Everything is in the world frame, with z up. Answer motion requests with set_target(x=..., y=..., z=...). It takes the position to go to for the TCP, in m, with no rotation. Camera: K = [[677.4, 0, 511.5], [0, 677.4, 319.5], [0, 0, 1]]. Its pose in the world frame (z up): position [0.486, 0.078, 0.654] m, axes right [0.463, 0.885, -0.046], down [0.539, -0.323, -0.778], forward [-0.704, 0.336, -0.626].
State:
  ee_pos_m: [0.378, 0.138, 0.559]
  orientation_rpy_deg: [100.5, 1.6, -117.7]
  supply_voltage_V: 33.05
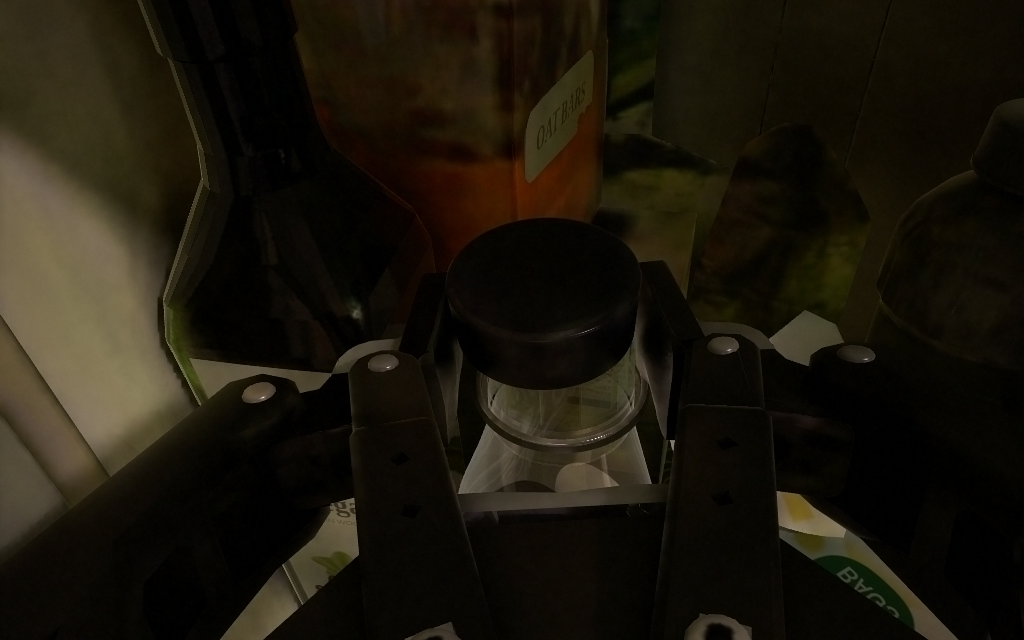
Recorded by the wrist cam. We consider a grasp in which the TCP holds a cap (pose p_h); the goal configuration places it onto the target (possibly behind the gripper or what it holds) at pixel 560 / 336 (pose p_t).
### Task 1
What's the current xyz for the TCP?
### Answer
[0.378, 0.138, 0.559]
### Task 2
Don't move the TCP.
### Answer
set_target(x=0.378, y=0.138, z=0.559)
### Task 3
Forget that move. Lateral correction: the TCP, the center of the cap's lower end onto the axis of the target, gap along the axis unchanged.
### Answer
set_target(x=0.379, y=0.141, z=0.559)
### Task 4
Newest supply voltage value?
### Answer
33.05 V
